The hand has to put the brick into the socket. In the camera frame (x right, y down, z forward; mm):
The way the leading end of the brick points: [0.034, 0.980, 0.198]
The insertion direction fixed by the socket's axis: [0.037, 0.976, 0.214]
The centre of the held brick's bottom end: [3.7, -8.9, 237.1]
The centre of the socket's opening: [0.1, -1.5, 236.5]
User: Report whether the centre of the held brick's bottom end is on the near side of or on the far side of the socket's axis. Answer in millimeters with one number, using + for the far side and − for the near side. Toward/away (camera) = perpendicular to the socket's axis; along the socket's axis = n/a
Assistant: 2

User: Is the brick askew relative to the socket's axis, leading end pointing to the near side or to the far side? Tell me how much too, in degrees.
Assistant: Near side, 1°

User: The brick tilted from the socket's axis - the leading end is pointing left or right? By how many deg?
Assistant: 0°

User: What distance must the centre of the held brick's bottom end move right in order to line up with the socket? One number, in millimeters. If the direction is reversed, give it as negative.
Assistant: -4
